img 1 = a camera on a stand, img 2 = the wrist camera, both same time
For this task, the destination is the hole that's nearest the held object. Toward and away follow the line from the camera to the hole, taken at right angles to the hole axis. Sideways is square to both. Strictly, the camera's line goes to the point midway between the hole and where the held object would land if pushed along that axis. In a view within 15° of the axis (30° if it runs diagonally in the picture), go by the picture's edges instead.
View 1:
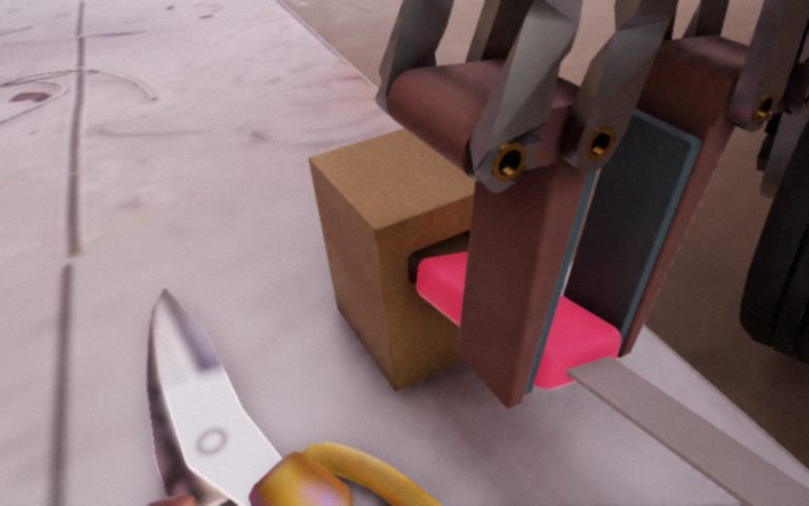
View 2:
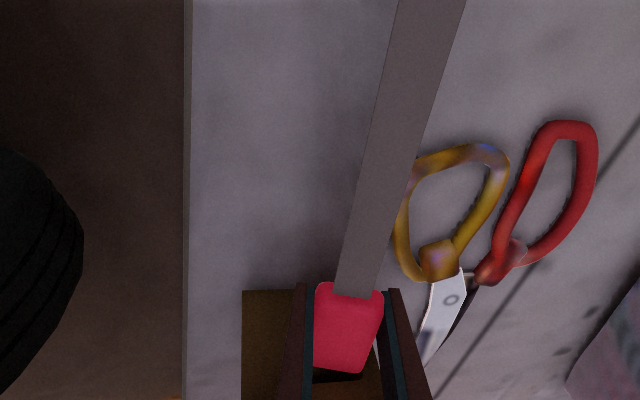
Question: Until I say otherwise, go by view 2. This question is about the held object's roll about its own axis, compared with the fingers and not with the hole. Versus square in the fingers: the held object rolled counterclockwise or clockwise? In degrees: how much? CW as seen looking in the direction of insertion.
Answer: 6 deg clockwise
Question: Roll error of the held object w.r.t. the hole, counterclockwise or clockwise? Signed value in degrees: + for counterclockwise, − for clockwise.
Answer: -15
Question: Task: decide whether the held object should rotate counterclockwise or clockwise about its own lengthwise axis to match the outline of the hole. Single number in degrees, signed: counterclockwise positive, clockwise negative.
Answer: 15
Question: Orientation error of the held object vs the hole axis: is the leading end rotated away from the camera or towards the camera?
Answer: away
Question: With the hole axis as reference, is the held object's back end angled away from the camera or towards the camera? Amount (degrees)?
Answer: 8 deg towards
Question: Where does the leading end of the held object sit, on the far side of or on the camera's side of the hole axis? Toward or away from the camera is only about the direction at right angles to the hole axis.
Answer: far side
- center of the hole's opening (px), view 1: (448, 254)
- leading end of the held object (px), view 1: (447, 267)
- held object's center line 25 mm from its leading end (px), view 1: (499, 302)
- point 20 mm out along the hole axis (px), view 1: (486, 290)
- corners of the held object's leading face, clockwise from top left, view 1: (416, 257), (481, 247), (476, 276), (413, 288)
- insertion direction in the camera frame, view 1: [-0.47, -0.50, 0.72]
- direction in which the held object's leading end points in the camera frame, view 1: [-0.51, -0.37, 0.78]
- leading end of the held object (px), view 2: (334, 360)
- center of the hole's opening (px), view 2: (332, 369)
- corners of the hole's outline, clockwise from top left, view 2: (300, 359), (358, 355), (364, 379), (303, 384)
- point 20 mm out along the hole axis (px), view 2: (338, 344)
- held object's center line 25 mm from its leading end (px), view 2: (340, 336)
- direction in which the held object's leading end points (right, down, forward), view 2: [-0.08, 0.70, 0.71]
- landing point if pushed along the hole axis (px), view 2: (333, 362)
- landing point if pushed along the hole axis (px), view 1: (445, 265)
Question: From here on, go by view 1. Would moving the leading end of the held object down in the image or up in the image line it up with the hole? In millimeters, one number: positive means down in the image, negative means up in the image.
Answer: -3
